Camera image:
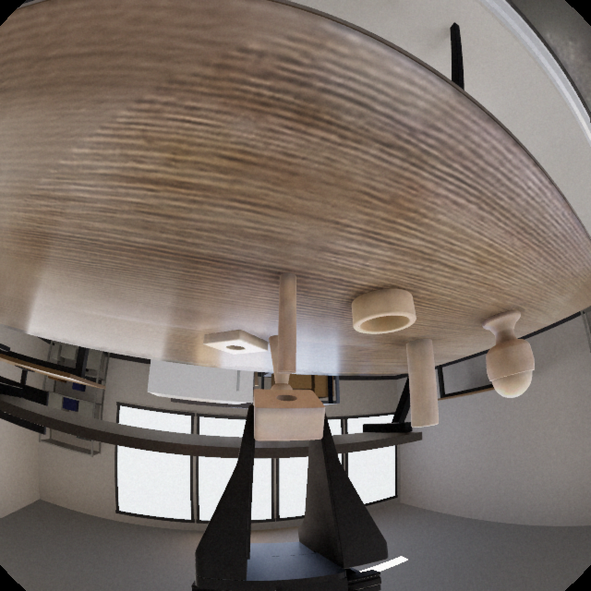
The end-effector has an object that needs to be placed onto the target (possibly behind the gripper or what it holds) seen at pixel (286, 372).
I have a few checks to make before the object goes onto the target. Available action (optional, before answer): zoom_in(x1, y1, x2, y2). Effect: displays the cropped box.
zoom_in(230, 360, 350, 480)
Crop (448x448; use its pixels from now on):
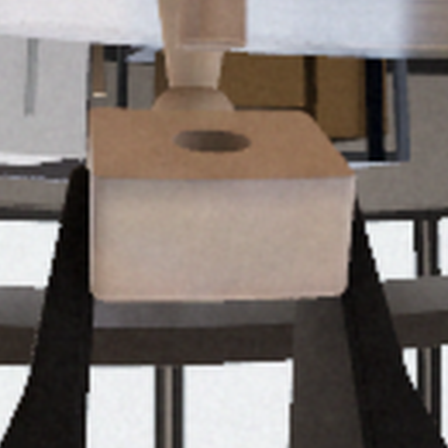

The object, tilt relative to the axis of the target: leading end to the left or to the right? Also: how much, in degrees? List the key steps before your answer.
Leading end at (212, 141)
10 mm back along its center line: (209, 214)
If it were straight, that would be at (212, 220)
The difference has a component of 3.5 px to the left
At about 8.11 px/mm, that's 3.5 / 8.11 = 0.4 mm
Its rear end leans asin(0.4 / 10) = 2° that way, so its leading end points to the right
Answer: 2 deg right

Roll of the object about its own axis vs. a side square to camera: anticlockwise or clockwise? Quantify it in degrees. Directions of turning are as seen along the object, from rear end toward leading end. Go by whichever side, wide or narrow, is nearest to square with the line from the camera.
8 deg clockwise

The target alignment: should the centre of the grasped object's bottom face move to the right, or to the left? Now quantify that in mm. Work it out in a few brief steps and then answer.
Leading end at (212, 141), target at (211, 47)
Gap along the axis ≈ 11.4 mm
Pushed straight on, it lands at (213, 51)
Its miss has a component of 1.3 px to the right
Scale that way ≈ 8.07 px/mm
Offset = 1.3 / 8.07 = 0.2 mm
Answer: 0.2 mm left

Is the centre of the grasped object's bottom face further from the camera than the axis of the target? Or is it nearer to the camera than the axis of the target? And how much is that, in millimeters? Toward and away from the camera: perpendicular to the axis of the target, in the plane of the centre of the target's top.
Can't tell exactly from this view: somewhere between 6.0 mm nearer and 6.0 mm further. A closer look or another angle would help.

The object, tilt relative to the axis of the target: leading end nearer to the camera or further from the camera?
Nearer

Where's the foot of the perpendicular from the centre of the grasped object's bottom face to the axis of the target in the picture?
(211, 139)
